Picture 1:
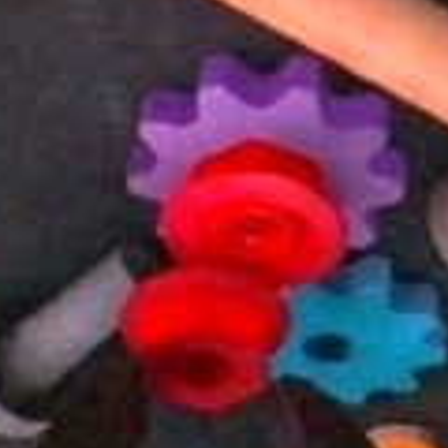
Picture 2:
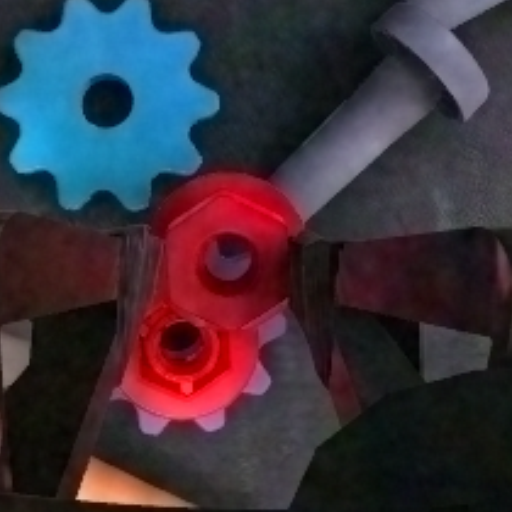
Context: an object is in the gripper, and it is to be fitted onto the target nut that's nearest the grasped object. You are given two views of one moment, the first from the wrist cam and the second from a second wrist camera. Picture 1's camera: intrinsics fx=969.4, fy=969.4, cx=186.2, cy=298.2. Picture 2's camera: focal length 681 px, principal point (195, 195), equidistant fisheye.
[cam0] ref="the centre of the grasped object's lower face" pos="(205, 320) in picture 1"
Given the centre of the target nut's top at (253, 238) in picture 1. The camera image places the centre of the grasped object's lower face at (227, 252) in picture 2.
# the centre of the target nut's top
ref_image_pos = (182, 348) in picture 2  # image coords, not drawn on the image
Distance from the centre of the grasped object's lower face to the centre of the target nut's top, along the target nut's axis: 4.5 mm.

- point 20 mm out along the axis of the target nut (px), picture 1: (243, 328)
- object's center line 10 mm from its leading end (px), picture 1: (204, 360)
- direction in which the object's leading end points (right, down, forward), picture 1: [0.02, -0.76, 0.65]
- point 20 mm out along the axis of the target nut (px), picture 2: (189, 371)
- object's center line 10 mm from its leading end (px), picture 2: (227, 262)
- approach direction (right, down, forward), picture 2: [-0.08, -0.01, 1.00]
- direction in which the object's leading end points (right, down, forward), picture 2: [0.04, -0.10, 0.99]
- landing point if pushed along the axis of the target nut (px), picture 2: (224, 250)
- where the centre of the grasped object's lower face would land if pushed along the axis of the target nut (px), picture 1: (207, 302)
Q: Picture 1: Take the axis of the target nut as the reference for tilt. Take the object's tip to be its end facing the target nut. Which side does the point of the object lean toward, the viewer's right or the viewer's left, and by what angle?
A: The viewer's left, 6°
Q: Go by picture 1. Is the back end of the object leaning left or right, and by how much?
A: Right, 6°
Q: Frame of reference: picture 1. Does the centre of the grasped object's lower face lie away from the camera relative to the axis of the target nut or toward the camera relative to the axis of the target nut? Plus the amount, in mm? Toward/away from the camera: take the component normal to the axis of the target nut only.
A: away, 22.4 mm
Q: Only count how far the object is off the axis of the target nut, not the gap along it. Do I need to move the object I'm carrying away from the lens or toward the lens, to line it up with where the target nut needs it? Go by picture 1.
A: I need to move it toward the lens.
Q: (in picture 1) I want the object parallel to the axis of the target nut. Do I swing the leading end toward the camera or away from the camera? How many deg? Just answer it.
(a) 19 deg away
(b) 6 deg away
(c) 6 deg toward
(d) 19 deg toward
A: c
